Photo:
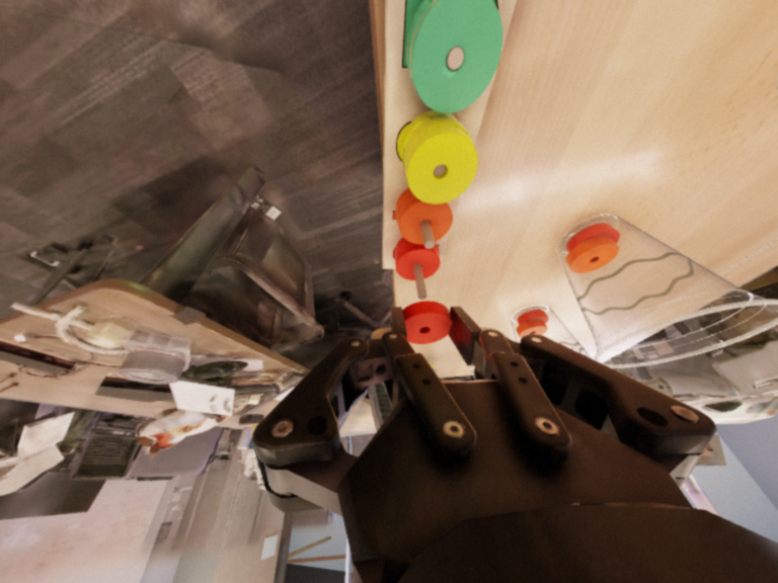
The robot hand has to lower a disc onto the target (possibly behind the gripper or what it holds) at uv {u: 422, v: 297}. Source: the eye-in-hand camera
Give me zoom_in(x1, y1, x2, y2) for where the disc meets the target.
zoom_in(370, 250, 480, 360)
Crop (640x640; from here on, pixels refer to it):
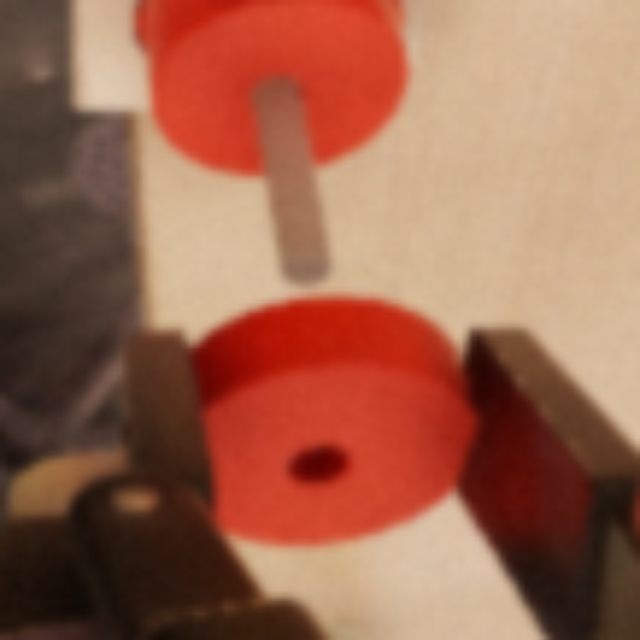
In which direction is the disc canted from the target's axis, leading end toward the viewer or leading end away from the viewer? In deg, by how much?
Away, 7 degrees
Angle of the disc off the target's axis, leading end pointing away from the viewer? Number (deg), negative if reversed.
7
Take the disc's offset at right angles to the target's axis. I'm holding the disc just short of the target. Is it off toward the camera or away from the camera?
It's off away from the camera.
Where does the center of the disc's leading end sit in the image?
(310, 394)
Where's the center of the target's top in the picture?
(307, 272)
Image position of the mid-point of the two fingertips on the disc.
(316, 401)
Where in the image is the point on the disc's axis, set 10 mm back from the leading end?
(323, 462)
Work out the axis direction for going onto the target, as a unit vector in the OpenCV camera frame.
[-0.06, -0.79, 0.61]
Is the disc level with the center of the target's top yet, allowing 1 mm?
No
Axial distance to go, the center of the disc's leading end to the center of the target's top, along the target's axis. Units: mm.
16.4 mm
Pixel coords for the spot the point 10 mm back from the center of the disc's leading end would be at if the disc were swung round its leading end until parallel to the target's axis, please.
(323, 467)
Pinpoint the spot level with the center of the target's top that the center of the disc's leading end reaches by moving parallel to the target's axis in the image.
(291, 285)
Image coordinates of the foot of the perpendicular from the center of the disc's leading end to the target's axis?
(327, 381)
